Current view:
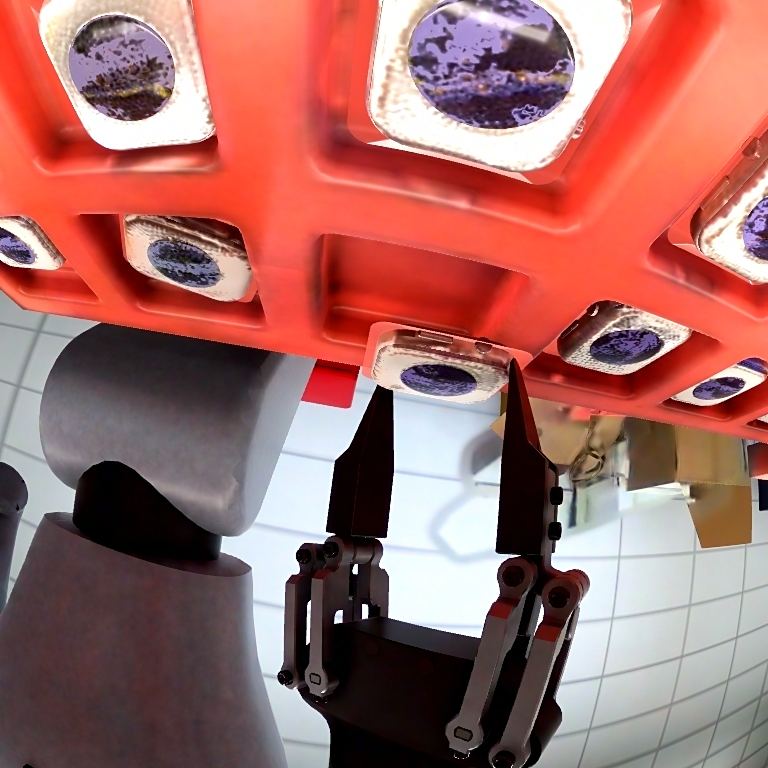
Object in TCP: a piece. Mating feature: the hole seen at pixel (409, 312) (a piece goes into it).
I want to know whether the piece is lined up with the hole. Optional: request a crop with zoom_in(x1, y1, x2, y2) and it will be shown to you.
zoom_in(260, 130, 640, 510)
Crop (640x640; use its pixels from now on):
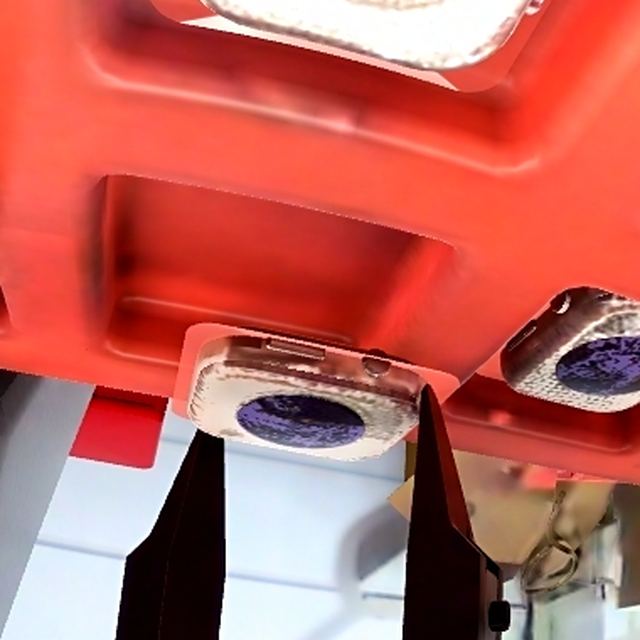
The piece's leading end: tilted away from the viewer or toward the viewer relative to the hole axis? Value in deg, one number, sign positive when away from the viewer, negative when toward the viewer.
+2
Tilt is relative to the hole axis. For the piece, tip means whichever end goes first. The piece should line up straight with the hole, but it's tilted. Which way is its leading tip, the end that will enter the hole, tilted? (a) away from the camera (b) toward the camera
a
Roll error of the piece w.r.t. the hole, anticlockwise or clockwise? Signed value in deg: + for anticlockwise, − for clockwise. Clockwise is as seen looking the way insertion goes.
-1
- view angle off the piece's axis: 63 degrees
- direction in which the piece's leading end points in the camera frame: [0.15, -0.92, 0.37]
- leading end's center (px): (305, 380)
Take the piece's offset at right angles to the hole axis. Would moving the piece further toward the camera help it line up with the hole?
Yes
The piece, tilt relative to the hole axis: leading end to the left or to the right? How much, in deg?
0 degrees
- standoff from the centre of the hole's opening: 1.3 mm
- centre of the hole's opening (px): (252, 307)
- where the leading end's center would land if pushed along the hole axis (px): (305, 374)
